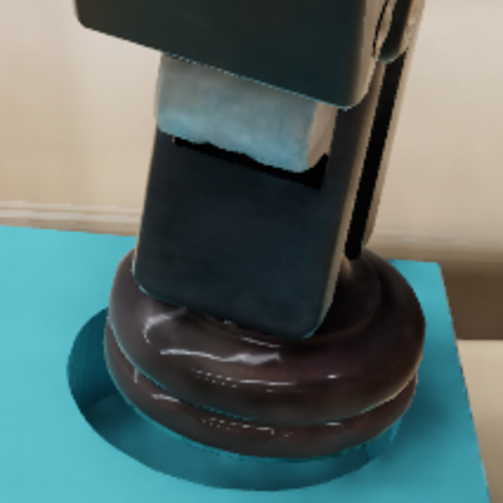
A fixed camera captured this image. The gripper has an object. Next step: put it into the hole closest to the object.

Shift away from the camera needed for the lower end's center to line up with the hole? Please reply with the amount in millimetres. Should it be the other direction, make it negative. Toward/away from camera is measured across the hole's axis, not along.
0.5
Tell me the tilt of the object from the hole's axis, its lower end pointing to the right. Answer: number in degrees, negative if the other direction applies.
0
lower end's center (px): (259, 368)
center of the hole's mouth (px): (236, 379)
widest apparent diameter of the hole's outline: 338 px
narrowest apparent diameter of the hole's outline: 202 px
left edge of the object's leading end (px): (104, 343)
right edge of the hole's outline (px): (403, 406)
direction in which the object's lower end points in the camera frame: [-0.19, 0.88, 0.43]
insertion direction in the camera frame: [-0.18, 0.88, 0.43]
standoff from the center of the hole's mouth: 2.4 mm
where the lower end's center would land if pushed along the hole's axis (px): (256, 385)
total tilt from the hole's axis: 0 deg
